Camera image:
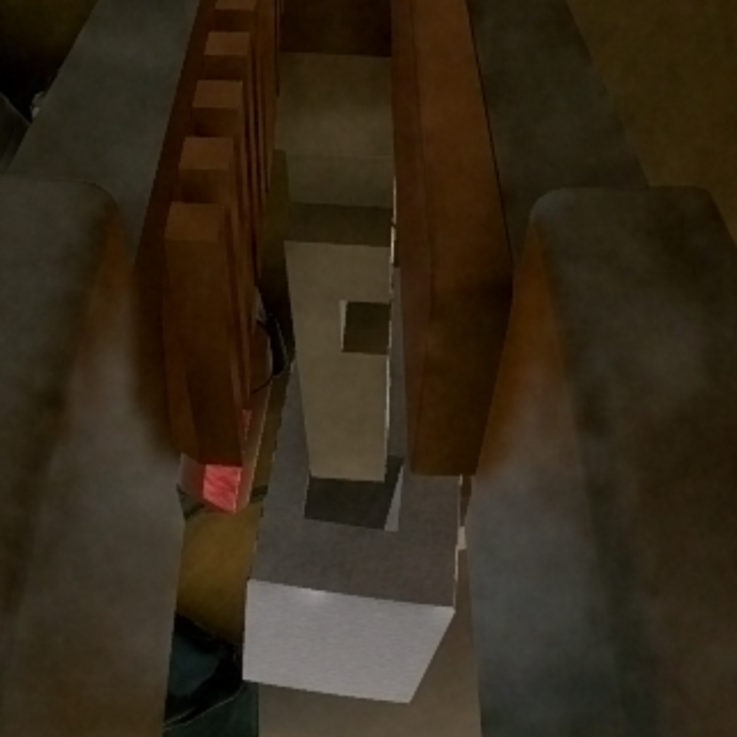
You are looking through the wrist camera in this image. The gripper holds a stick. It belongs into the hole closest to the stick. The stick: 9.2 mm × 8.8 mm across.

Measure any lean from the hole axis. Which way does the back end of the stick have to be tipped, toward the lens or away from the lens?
Away from the lens
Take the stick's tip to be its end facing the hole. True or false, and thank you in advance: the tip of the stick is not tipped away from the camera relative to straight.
False
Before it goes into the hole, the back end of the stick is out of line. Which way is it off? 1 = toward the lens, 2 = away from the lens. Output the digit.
1
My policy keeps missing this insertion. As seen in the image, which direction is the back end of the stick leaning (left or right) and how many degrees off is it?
Left, 5 degrees
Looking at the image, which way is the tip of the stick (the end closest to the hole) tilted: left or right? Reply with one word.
right
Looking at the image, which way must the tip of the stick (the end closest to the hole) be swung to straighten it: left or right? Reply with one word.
left
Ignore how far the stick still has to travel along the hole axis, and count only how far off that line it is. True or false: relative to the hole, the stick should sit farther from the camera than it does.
True
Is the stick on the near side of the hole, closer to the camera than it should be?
Yes
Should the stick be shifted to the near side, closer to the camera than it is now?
No
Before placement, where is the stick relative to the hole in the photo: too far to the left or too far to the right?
It's too far to the left.
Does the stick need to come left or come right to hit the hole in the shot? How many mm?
Right, 1.6 mm
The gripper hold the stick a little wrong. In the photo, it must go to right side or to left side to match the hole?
Right side
